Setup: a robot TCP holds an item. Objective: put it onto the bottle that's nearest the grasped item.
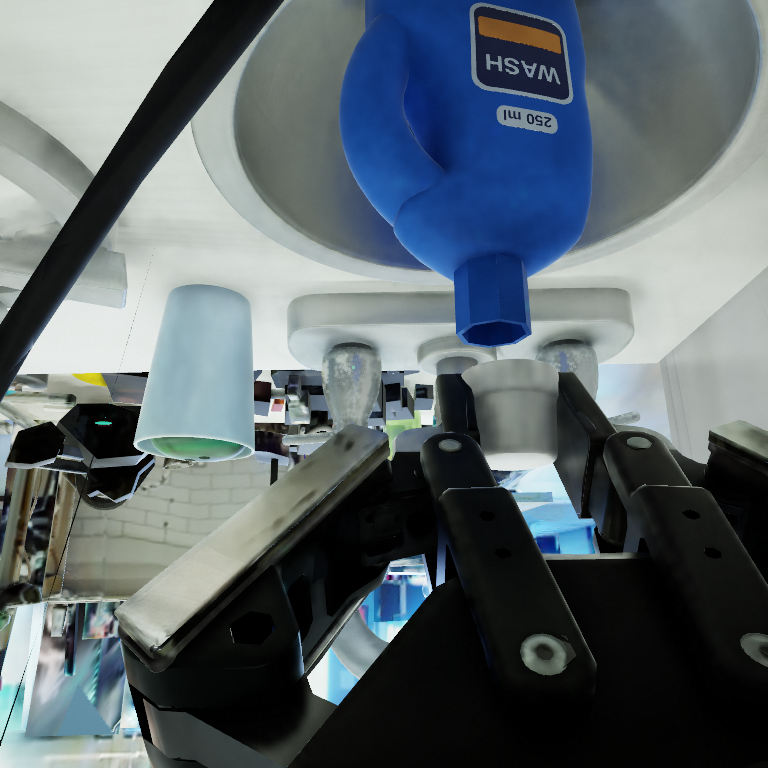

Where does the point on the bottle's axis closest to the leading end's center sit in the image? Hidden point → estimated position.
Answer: (496, 376)

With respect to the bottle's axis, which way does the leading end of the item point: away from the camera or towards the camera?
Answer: Away

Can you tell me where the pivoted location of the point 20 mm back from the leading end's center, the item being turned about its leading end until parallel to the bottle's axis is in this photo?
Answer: (513, 451)

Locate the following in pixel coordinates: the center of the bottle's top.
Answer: (493, 334)

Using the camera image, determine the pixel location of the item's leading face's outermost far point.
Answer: (508, 392)

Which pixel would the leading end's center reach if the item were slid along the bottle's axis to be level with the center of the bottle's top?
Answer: (505, 333)

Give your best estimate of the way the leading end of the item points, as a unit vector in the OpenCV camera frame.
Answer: [0.00, -0.94, 0.34]

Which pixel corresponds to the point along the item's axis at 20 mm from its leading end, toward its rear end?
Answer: (513, 450)

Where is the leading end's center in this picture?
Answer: (508, 376)

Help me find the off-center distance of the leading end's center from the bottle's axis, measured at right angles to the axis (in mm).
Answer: 3.0 mm
